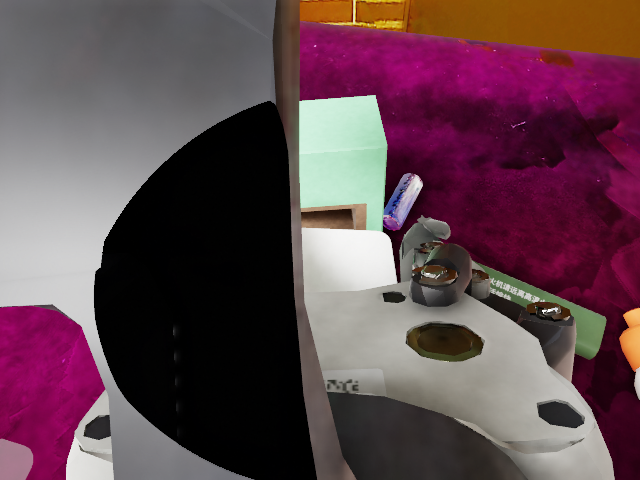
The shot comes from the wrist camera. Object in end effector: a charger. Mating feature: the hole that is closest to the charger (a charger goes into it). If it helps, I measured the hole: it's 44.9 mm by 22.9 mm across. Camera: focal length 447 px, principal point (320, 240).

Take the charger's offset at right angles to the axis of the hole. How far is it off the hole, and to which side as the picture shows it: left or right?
10 mm to the right

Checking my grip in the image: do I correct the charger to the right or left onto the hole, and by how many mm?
Left, 10 mm

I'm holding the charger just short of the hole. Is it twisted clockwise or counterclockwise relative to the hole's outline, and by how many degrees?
Clockwise, 9.9 degrees.

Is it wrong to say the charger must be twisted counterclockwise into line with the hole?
No

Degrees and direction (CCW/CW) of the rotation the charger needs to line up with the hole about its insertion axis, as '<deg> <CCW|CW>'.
9.9 CCW

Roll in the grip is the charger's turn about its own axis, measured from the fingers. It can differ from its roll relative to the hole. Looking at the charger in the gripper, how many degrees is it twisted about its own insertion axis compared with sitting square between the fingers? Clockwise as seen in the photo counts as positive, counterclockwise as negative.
11.5°

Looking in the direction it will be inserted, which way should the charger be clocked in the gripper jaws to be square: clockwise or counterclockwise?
Counterclockwise

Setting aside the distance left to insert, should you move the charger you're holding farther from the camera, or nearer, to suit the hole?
Farther

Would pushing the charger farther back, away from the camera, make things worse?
No

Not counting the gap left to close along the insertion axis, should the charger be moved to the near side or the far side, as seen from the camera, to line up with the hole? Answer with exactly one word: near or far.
far

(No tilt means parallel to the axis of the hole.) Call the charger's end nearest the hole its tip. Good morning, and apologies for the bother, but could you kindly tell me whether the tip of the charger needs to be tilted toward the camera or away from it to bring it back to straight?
Away

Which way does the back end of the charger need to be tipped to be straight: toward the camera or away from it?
The back end needs to be tipped toward the camera.
